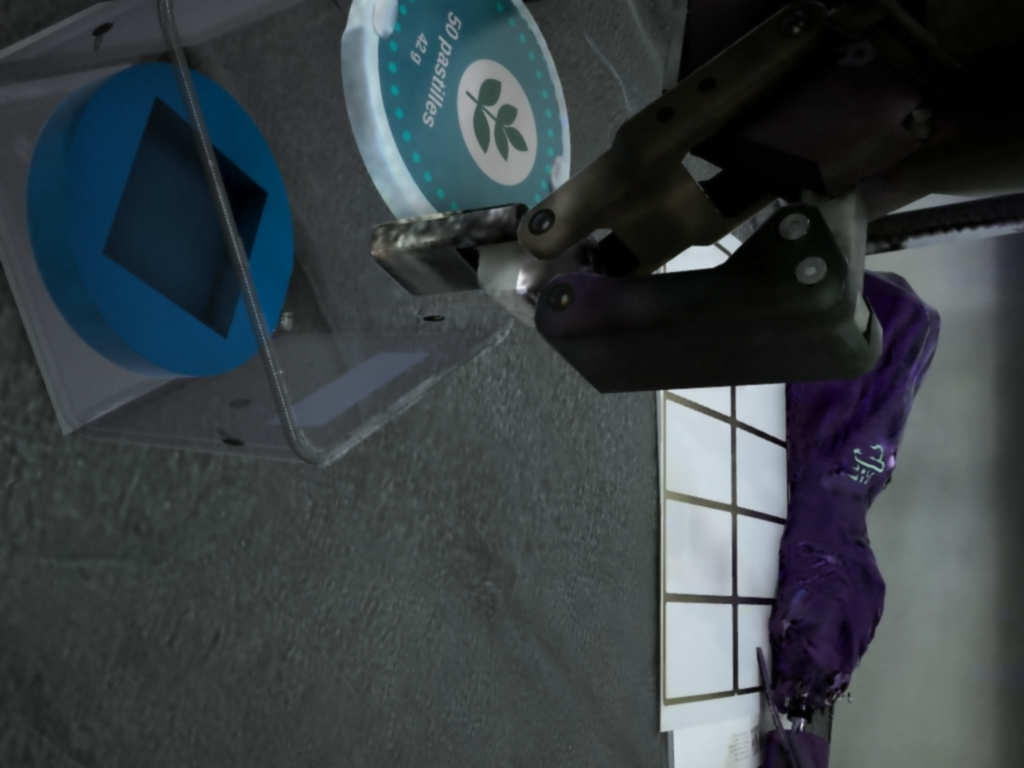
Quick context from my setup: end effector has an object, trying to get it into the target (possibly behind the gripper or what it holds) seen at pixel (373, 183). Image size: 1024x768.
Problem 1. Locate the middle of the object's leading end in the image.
x=460, y=108
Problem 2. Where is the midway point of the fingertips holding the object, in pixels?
x=403, y=119
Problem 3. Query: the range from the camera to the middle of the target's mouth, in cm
27.4 cm
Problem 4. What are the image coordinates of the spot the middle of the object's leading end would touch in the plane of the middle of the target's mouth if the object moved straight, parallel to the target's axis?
x=417, y=118
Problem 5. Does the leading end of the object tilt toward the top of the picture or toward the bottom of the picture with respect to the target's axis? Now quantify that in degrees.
5° down
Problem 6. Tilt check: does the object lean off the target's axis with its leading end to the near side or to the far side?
far side
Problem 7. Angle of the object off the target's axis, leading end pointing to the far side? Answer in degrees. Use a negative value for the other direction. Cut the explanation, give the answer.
7
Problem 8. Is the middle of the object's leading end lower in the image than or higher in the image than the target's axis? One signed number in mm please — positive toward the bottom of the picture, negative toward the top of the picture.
-12.4
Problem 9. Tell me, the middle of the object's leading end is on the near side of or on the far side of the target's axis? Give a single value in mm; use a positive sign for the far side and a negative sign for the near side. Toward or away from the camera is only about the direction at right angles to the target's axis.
24.2
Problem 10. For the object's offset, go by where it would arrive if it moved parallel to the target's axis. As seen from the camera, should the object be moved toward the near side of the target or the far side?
near
